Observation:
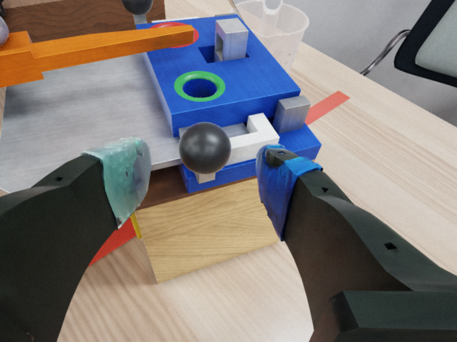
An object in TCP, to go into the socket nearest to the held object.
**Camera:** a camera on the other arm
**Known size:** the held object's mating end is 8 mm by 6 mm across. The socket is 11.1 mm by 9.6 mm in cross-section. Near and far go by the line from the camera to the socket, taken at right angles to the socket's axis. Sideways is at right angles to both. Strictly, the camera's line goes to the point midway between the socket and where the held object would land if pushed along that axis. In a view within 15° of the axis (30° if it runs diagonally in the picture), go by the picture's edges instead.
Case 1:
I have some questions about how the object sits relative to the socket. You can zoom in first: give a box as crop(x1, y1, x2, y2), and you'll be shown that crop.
crop(140, 0, 260, 120)
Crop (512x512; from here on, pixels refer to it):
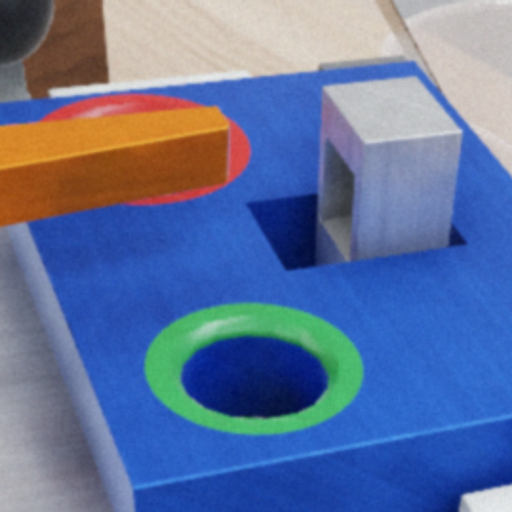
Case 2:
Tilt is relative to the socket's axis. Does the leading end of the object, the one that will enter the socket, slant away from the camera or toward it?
away
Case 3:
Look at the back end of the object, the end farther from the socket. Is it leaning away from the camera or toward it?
Toward it
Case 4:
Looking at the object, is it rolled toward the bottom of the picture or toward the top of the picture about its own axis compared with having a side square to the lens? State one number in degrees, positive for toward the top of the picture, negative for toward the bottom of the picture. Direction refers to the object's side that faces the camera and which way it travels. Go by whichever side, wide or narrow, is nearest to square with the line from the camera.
-35
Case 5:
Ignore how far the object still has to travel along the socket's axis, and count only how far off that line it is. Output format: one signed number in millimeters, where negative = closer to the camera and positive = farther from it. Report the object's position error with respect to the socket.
-5
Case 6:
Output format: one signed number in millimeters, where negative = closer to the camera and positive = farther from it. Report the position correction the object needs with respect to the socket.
5
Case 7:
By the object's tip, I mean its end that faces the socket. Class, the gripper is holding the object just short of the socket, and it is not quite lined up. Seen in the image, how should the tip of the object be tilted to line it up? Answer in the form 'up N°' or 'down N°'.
down 3°
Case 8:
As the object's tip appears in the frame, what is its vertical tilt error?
Tip tilted up
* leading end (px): [224, 144]
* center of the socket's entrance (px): [339, 200]
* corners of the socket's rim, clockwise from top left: [329, 142], [354, 178], [349, 256], [325, 220]
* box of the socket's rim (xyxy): [325, 142, 354, 256]
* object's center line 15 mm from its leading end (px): [113, 164]
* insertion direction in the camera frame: [0.93, -0.24, 0.28]
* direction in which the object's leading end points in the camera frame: [0.88, -0.32, 0.34]
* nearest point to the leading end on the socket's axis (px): [225, 214]
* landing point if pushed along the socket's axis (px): [343, 130]
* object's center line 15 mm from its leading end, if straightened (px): [109, 157]
